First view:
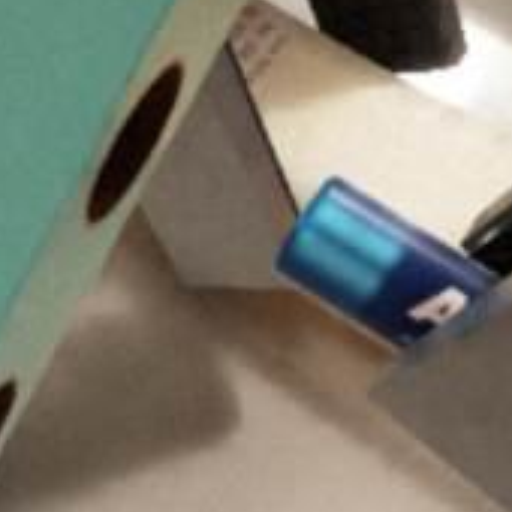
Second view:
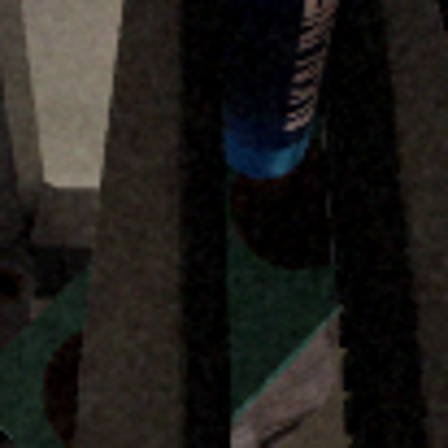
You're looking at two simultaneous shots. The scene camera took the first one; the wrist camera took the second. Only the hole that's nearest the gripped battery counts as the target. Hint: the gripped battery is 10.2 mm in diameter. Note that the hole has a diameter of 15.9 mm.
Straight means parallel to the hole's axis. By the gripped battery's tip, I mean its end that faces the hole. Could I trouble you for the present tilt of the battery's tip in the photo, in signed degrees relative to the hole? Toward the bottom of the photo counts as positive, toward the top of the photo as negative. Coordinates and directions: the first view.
-2°

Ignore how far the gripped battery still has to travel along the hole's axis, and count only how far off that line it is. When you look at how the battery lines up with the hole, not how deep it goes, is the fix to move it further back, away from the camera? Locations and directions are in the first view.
No

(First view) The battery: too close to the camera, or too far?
Too far

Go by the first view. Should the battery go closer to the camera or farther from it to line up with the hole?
Closer

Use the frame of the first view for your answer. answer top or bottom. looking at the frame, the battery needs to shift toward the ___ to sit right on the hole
bottom
